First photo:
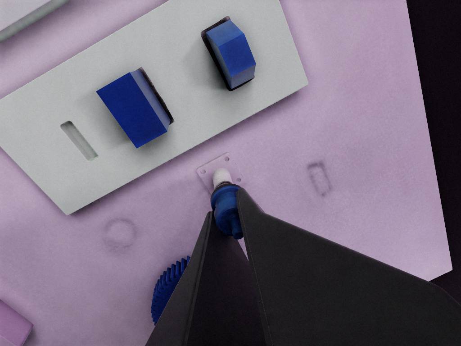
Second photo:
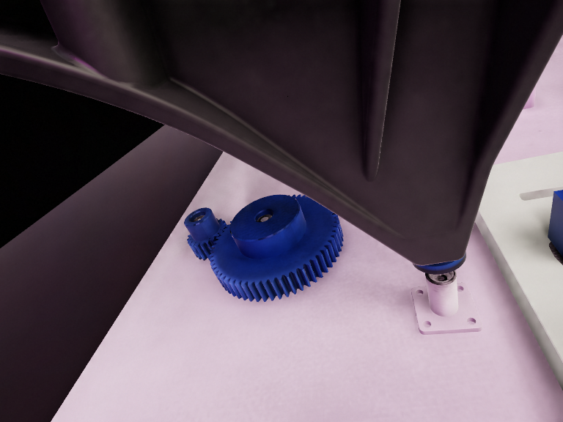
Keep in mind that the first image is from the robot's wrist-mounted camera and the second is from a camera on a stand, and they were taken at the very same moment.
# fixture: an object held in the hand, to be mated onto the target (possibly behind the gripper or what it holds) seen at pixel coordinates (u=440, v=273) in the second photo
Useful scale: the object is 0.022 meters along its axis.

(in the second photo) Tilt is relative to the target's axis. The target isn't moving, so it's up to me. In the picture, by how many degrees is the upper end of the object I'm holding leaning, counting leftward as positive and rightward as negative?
5°
